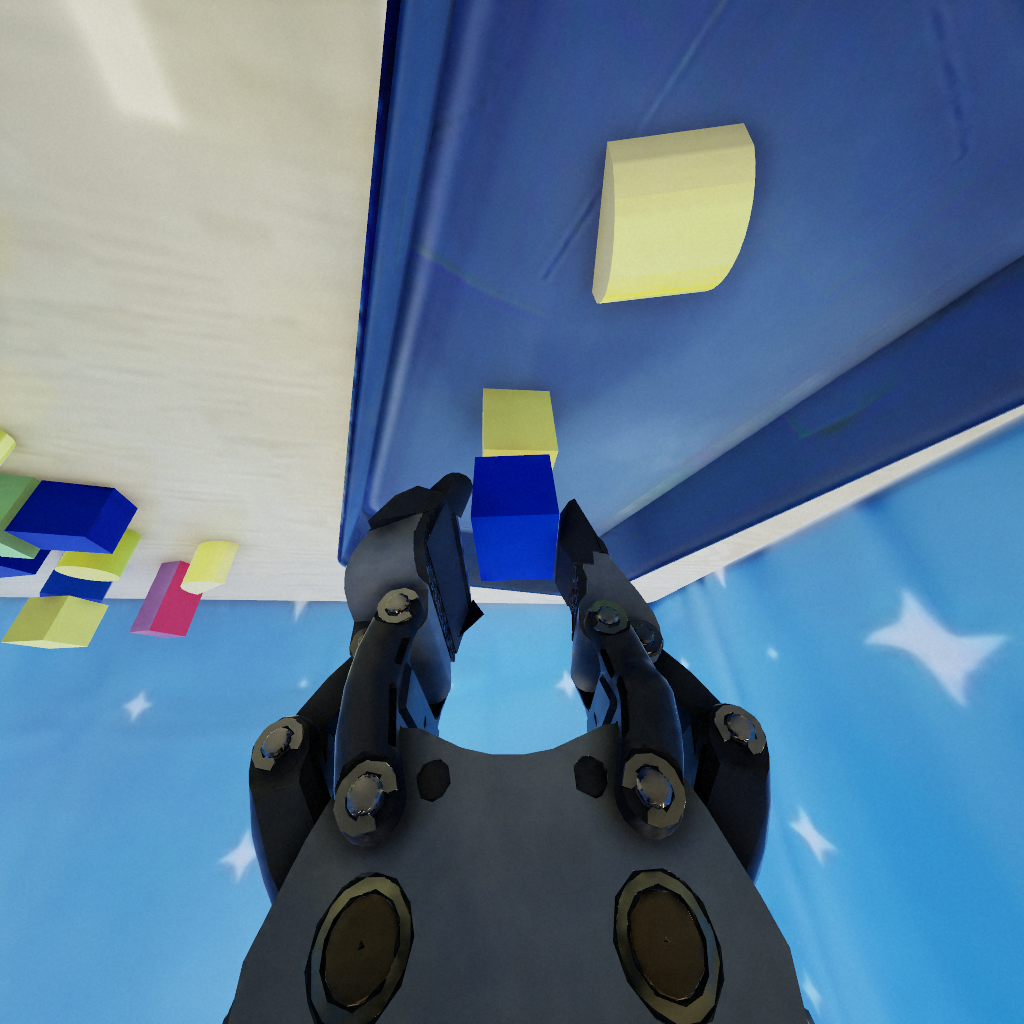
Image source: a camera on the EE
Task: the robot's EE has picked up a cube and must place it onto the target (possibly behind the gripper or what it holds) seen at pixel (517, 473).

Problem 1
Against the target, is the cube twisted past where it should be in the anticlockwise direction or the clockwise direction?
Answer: anticlockwise

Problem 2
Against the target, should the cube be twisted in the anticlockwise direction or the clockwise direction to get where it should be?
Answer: clockwise

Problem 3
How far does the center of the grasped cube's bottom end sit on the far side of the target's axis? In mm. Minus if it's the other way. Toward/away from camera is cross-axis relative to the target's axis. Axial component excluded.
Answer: 3

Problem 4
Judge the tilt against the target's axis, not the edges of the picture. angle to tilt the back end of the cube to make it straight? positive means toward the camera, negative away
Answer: -14.3°

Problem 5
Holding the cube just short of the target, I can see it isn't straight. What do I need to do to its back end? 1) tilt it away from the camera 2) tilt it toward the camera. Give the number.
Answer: 1

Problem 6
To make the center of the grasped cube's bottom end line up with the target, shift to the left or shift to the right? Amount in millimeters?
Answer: 2 mm right

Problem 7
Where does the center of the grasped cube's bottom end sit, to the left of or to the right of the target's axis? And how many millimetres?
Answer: 2 mm left

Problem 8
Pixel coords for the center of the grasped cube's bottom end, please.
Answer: (513, 491)

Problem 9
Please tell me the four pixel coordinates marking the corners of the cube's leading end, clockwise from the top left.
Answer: (475, 457), (549, 454), (545, 519), (483, 522)

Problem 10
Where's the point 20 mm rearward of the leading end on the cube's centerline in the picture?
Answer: (515, 529)

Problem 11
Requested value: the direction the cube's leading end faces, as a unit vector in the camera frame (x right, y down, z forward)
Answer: [-0.03, -0.72, 0.69]

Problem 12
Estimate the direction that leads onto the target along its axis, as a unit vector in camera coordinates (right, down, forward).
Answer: [-0.04, -0.87, 0.49]

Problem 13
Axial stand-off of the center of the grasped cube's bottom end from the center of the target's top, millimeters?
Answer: 7 mm

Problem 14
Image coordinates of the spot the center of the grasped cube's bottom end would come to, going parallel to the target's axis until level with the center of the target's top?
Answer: (512, 477)

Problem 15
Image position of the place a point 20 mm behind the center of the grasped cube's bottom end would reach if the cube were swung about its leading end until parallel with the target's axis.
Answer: (515, 536)
